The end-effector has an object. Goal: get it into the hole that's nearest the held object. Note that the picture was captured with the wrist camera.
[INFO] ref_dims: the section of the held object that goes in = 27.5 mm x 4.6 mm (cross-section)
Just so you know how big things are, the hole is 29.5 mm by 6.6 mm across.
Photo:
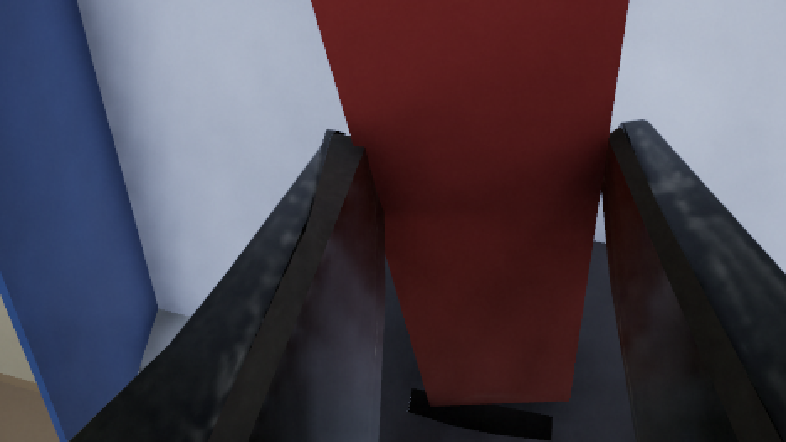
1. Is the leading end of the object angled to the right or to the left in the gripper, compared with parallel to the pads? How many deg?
0°

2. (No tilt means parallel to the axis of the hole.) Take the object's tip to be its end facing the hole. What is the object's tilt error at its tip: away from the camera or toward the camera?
The tip is off by 17° away from the camera.

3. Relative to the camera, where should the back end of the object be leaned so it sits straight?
Away from the camera

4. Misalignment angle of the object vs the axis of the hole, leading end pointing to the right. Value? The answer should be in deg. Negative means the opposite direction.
8

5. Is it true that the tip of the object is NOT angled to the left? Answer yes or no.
yes

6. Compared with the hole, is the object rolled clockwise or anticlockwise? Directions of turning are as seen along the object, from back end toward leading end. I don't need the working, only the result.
Anticlockwise

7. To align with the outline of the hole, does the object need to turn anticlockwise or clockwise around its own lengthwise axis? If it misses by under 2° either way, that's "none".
Clockwise
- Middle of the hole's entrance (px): (480, 416)
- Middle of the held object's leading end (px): (499, 394)
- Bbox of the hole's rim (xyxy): [407, 388, 552, 440]
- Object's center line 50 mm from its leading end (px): (488, 279)
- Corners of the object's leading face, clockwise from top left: (429, 387), (567, 381), (569, 401), (429, 407)
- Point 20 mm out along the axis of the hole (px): (497, 358)
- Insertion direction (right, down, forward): [-0.13, 0.76, 0.64]
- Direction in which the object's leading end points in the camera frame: [0.08, 0.59, 0.80]
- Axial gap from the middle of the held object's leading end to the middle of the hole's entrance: 8.5 mm
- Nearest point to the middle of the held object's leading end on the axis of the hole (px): (487, 393)
